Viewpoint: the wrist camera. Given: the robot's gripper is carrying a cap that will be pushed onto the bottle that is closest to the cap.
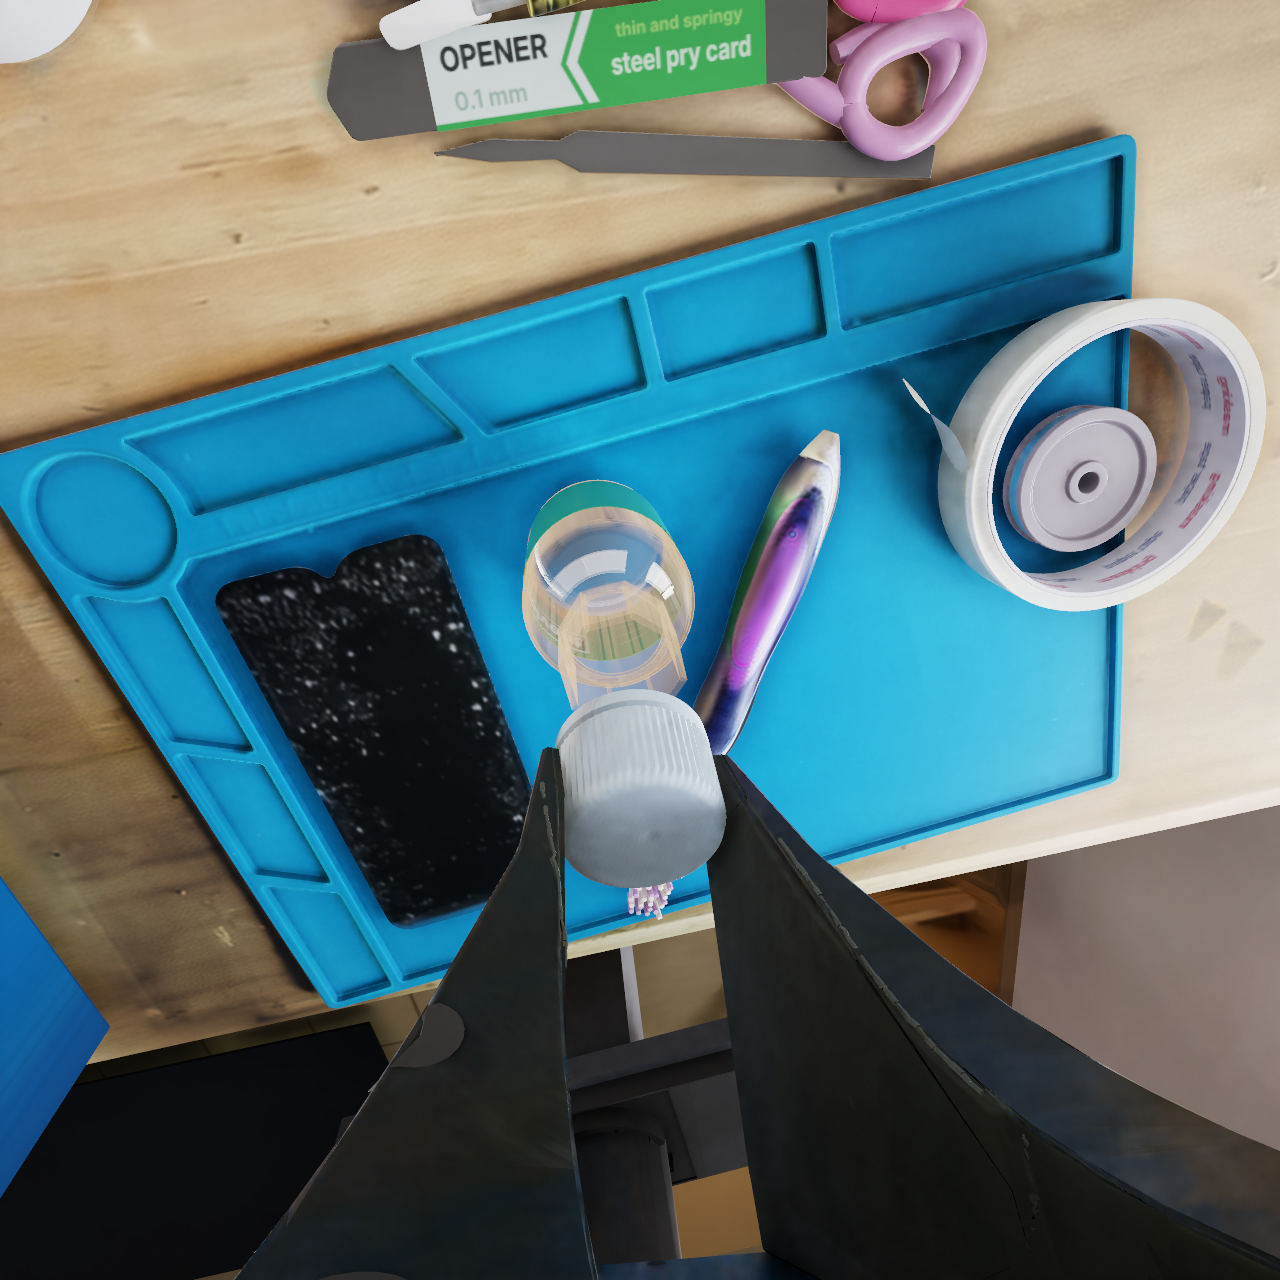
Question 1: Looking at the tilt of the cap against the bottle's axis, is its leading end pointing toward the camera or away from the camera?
toward
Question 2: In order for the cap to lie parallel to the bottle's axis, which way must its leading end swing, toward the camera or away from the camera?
away
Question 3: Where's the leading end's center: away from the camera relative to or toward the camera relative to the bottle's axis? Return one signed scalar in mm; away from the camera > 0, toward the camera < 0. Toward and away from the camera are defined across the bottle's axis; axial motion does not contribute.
15.5
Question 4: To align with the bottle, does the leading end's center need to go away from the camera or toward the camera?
toward
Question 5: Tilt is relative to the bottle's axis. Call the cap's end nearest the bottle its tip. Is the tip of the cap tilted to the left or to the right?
The tip is tilted to the right.
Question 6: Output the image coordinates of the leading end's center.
(631, 748)
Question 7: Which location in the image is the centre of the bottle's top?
(623, 673)
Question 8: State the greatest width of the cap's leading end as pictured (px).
153 px
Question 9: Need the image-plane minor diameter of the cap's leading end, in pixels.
112 px
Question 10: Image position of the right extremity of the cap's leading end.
(706, 735)
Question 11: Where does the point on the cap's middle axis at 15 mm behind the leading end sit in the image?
(638, 803)
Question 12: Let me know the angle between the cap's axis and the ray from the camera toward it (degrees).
44°
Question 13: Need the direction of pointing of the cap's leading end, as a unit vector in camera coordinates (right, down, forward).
[-0.11, -0.56, 0.82]
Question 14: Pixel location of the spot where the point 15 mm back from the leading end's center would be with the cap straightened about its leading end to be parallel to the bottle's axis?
(639, 791)
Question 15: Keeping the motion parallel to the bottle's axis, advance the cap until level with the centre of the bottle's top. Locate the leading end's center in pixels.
(629, 738)
